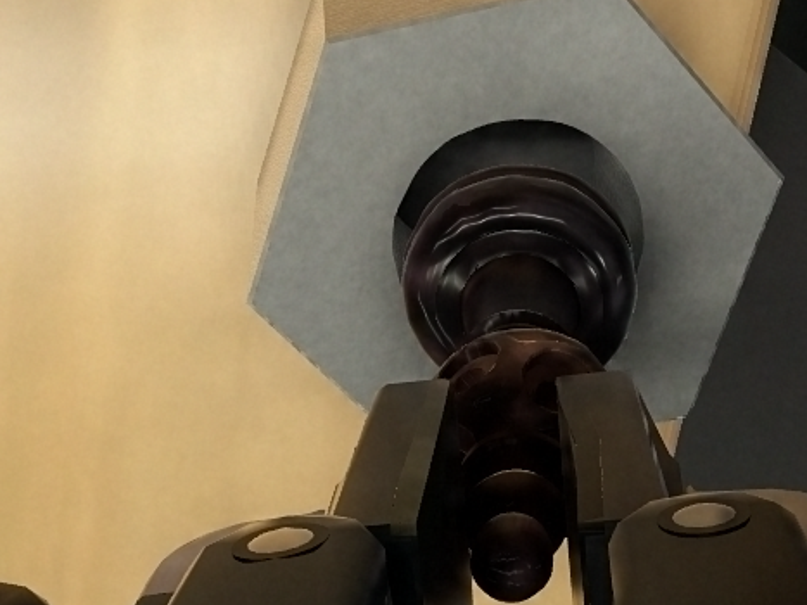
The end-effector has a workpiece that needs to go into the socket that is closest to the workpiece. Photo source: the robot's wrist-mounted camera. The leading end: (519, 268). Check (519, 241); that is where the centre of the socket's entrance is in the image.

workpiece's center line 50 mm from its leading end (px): (516, 467)
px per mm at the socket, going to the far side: 7.5
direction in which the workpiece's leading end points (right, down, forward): [-0.02, -0.37, 0.93]
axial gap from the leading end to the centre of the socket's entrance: 3.3 mm
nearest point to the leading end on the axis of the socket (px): (523, 250)
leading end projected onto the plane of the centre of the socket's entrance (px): (516, 259)
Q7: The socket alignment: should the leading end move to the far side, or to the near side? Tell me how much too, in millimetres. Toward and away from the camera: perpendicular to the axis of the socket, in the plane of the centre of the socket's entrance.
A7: near side, 2.1 mm
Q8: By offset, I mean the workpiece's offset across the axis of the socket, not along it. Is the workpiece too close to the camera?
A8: No.
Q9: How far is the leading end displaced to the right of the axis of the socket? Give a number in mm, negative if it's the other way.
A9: -1.2
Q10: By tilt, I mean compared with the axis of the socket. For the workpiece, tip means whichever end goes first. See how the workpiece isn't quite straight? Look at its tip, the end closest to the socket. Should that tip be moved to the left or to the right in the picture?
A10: Left
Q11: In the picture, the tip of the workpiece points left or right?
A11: right
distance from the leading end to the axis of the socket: 2.4 mm
